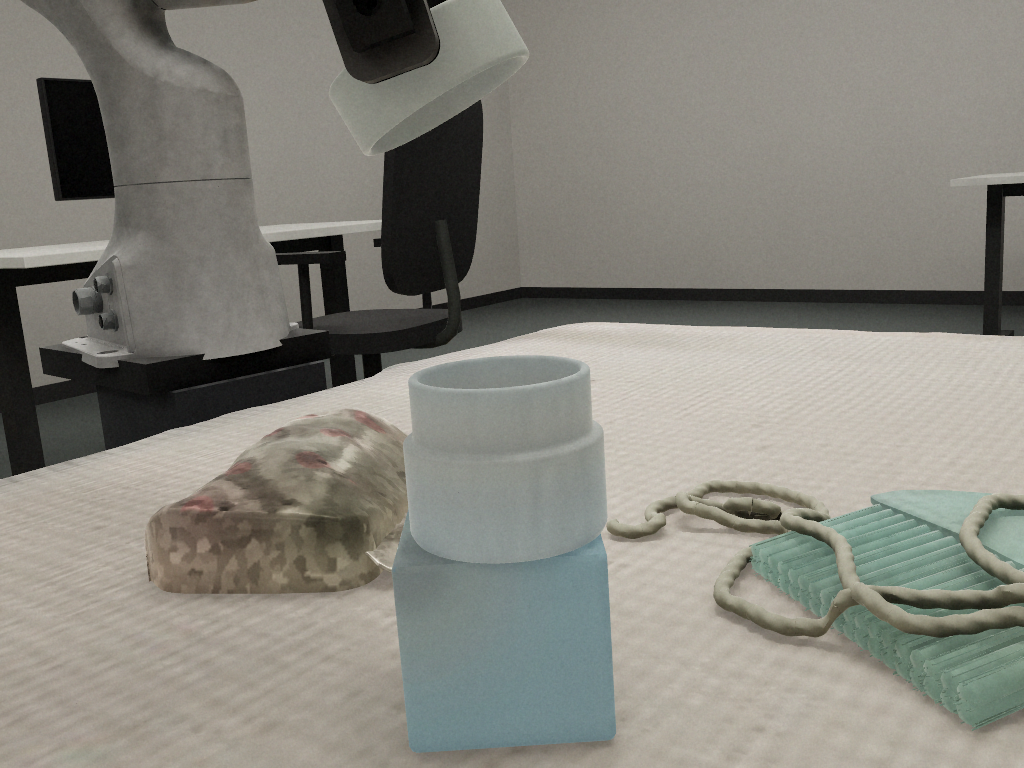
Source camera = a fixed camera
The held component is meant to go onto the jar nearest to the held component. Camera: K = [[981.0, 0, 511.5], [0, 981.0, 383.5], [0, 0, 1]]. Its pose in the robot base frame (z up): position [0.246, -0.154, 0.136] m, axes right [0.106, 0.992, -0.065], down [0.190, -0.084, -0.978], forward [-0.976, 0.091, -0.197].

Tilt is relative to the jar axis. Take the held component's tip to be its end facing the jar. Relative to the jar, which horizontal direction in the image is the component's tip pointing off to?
Right
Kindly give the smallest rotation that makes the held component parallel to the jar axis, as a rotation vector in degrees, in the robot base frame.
[-27, 5, 0]
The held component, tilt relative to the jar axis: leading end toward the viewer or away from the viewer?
Toward
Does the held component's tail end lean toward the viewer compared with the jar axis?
No
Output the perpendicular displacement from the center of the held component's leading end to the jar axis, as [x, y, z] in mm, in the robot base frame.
[26.5, 6.4, 0.0]
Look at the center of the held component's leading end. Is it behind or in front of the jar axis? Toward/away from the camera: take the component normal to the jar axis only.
Behind
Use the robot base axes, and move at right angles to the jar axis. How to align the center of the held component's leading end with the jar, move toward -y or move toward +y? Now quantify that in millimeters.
+y, 6 mm
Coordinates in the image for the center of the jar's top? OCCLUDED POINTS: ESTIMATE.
(498, 370)
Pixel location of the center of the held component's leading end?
(447, 106)
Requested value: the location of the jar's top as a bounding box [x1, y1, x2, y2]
[408, 354, 588, 390]
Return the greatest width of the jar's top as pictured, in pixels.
181 px
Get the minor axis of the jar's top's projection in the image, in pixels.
33 px
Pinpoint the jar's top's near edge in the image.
(501, 389)
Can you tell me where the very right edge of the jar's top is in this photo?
(590, 364)
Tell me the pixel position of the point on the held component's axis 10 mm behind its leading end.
(427, 72)
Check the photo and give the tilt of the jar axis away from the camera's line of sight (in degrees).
79°
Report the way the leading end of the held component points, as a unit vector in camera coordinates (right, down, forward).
[0.51, 0.85, 0.14]
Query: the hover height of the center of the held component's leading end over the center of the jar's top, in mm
66 mm
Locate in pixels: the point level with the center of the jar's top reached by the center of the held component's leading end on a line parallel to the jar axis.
(466, 355)
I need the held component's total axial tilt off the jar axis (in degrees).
27°
